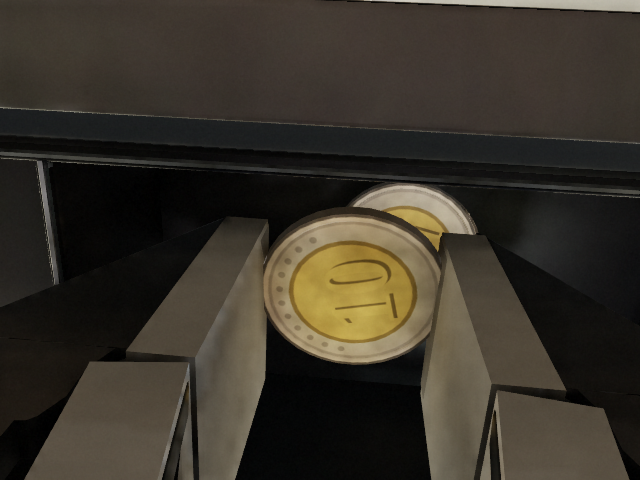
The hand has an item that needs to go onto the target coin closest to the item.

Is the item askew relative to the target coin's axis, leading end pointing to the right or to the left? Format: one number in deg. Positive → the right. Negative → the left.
+1
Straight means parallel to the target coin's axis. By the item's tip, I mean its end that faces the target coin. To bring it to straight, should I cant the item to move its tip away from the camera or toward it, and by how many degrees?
Tip away from the camera, 11°
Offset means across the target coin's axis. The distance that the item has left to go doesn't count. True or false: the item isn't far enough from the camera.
True
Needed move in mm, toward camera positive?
-4 mm
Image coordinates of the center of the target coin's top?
(402, 253)
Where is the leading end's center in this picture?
(352, 287)
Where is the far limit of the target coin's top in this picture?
(403, 318)
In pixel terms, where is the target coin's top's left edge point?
(329, 255)
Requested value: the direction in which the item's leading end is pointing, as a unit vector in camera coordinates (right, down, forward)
[0.09, -0.53, 0.84]
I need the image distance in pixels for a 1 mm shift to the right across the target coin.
5.5
